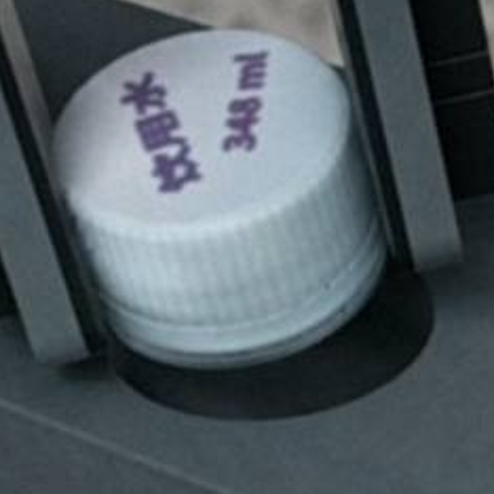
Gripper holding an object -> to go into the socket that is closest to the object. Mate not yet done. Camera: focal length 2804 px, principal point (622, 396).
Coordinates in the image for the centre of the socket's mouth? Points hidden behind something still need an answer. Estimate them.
(269, 320)

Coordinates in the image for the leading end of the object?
(241, 258)

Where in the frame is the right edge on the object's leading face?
(390, 229)

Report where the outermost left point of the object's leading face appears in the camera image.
(91, 288)

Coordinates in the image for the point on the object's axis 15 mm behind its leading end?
(210, 152)

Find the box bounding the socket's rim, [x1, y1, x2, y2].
[103, 229, 434, 420]

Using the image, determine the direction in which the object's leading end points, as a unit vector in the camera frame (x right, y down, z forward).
[0.10, 0.67, 0.74]

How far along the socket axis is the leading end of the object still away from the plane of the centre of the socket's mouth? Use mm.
7.0 mm

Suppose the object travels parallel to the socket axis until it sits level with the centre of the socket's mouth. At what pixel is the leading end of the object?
(248, 314)

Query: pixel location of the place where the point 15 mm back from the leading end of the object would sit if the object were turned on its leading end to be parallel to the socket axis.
(225, 134)

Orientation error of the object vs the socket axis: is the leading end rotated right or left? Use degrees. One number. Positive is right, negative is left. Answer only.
6

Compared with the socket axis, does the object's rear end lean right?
No

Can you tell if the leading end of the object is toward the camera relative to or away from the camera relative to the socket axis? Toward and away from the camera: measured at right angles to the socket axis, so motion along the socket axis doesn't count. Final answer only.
Away

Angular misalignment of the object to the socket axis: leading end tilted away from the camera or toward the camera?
Away

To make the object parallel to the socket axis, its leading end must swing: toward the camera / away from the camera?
Toward
